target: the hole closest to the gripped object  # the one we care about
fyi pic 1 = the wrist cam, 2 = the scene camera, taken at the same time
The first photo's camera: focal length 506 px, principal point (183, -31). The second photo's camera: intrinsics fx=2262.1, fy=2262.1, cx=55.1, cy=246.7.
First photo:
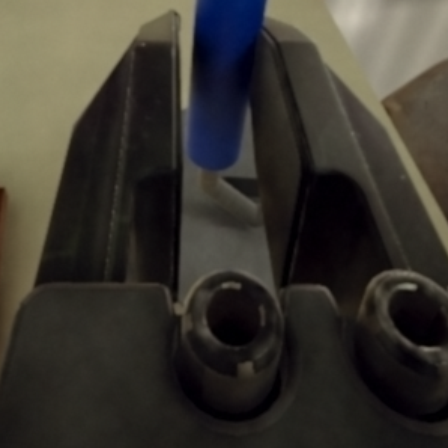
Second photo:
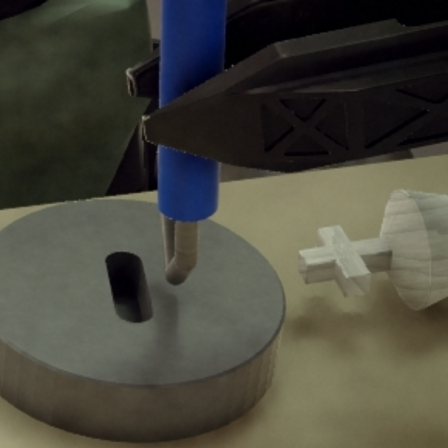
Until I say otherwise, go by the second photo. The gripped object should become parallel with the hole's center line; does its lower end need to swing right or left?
Left
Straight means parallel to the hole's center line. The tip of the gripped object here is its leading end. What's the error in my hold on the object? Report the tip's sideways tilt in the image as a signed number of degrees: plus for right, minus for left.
4.8°
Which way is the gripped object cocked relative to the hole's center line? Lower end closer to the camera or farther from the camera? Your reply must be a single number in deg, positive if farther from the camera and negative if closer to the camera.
-0.2
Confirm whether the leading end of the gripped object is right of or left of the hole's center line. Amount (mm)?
Right, 10.3 mm
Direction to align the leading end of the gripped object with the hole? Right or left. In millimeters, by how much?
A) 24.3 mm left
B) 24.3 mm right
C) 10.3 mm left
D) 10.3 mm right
C
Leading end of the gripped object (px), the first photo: (253, 222)
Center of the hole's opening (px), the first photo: (262, 193)
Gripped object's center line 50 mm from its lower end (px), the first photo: (284, 87)
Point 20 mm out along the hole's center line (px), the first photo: (271, 152)
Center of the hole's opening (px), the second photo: (129, 286)
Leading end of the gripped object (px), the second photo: (175, 283)
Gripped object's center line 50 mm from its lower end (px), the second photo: (180, 91)
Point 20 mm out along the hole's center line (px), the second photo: (137, 213)
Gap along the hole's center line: 3.2 mm
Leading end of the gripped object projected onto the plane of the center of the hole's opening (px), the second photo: (174, 294)
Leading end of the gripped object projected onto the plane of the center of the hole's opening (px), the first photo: (252, 228)
